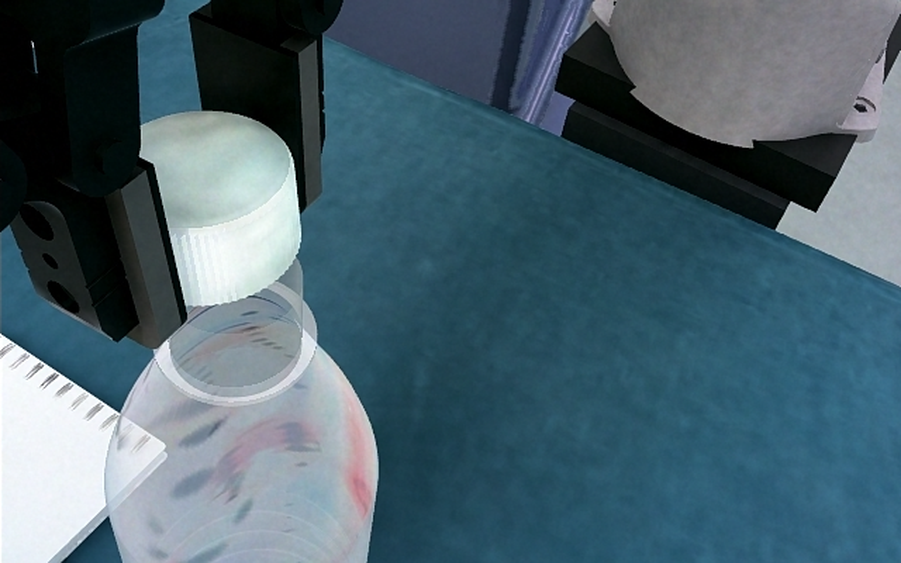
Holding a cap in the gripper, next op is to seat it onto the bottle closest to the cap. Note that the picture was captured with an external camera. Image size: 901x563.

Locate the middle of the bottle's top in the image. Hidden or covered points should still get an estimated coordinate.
(235, 333)
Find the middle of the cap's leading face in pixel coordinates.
(209, 240)
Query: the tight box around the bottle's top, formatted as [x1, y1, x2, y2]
[152, 273, 316, 399]
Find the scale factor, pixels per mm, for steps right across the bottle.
5.2
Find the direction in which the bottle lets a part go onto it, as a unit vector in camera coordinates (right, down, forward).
[-0.13, 0.65, 0.75]
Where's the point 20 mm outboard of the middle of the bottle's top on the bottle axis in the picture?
(231, 266)
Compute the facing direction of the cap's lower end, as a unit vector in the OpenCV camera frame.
[-0.05, 0.69, 0.72]
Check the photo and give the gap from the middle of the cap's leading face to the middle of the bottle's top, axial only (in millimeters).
24.0
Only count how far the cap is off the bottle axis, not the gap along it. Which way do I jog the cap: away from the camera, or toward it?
toward
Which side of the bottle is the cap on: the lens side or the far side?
the far side
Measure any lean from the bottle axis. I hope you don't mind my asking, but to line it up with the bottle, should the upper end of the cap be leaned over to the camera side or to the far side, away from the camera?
Camera side
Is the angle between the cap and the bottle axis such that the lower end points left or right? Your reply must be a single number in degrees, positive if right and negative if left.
4
